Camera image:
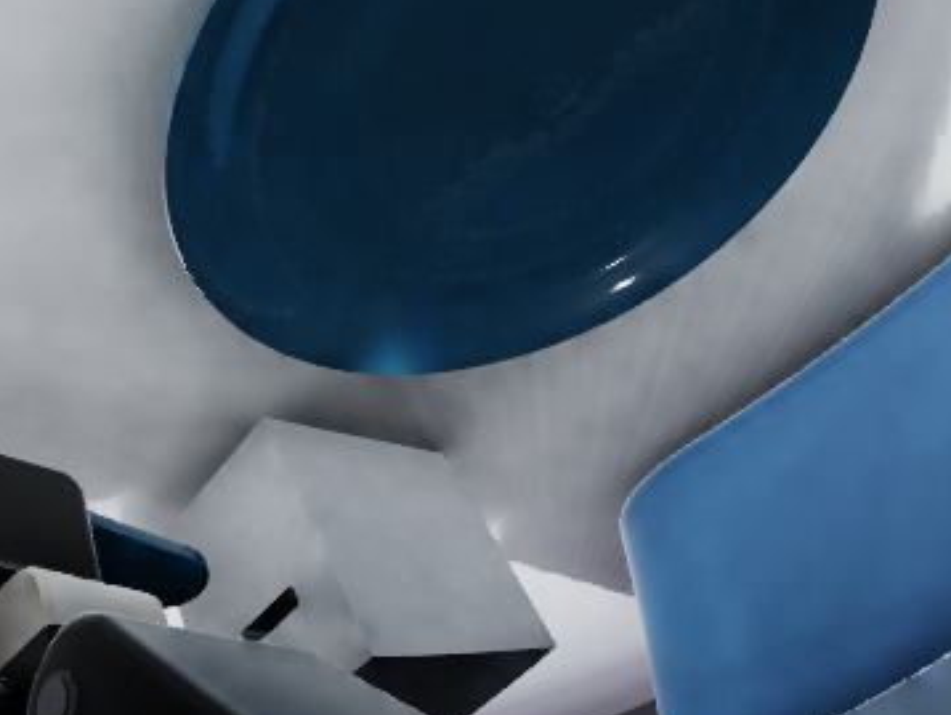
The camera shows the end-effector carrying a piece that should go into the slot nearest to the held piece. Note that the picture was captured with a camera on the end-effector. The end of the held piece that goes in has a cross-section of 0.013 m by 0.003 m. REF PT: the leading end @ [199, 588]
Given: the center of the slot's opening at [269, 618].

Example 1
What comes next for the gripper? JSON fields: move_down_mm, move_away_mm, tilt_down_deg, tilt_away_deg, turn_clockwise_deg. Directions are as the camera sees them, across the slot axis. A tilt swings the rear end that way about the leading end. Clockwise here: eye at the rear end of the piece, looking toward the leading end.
{"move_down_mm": 4.2, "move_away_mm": -6.1, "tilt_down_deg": 11, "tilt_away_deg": -3, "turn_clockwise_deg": 2}

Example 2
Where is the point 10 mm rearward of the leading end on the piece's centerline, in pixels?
[148, 571]

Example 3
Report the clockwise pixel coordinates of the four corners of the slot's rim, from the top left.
[240, 632], [291, 584], [300, 604], [248, 651]

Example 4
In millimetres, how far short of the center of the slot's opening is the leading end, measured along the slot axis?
10 mm

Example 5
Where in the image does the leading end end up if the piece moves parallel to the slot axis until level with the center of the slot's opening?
[247, 592]

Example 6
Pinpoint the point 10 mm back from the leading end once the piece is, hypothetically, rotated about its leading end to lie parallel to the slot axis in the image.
[147, 583]

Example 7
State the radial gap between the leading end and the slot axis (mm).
7
